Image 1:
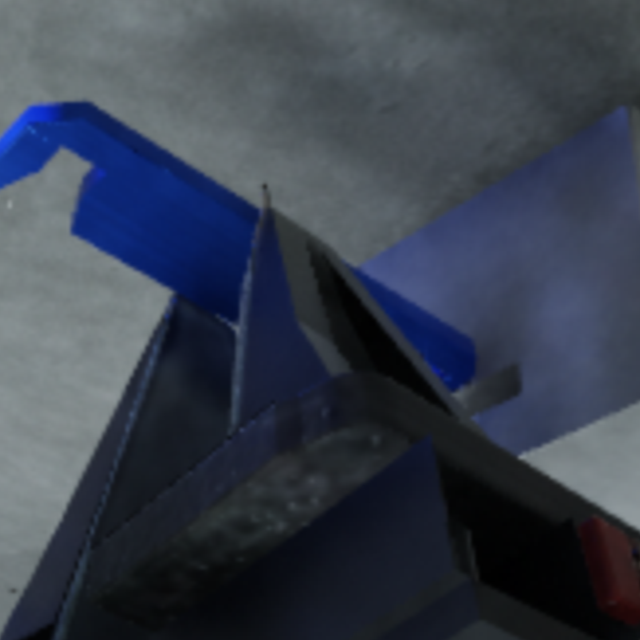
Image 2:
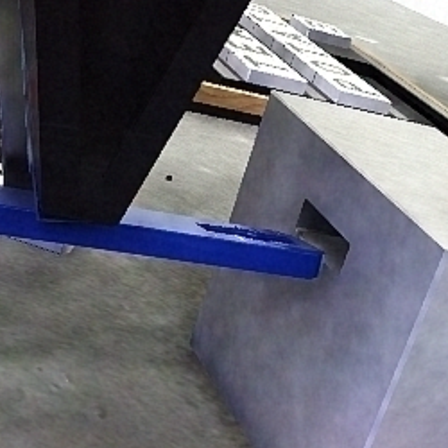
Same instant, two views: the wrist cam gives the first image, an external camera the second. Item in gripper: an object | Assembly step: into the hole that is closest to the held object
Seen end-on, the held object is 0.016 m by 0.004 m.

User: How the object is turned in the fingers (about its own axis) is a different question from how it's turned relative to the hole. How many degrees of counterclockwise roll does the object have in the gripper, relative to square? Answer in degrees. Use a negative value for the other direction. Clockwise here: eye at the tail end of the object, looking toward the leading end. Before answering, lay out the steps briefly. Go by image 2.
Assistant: Across its leading end, its midline runs from (305, 269) to (311, 244)
Square in the fingers, that would run from (306, 269) to (311, 244)
So it's rolled about 2° clockwise
Answer: -2

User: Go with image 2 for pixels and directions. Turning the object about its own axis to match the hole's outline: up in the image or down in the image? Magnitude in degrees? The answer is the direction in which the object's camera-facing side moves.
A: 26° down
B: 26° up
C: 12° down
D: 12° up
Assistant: C

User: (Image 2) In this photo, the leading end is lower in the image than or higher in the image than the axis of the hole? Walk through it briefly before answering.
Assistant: Leading end at (308, 256), hole at (321, 236)
Gap along the axis ≈ 2.6 mm
Pushed straight in, it lands at (323, 258)
Its miss has a component of 22.0 px down in the image
Scale that way ≈ 6.35 px/mm
Offset = 22.0 / 6.35 = 3.5 mm
Answer: lower

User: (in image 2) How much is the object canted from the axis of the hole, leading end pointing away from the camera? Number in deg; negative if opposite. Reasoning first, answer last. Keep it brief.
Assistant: Leading end at (308, 256)
30 mm back along its center line: (126, 228)
If it were straight, that would be at (127, 229)
The difference has a component of 0.7 px away from the camera
At about 2.42 px/mm, that's 0.7 / 2.42 = 0.3 mm
Its tail end leans asin(0.3 / 30) = 1° that way, so its leading end points towards the camera
Answer: -1
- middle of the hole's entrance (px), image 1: (475, 399)
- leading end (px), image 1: (449, 384)
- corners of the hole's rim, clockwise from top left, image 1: (431, 403), (519, 360), (521, 393), (432, 436)
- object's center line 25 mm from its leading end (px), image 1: (327, 315)
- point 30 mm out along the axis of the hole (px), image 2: (143, 207)
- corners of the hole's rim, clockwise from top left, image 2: (305, 197), (350, 244), (338, 277), (294, 229)
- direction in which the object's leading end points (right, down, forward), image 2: [0.86, 0.10, 0.50]
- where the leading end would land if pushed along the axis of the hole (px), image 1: (460, 391)
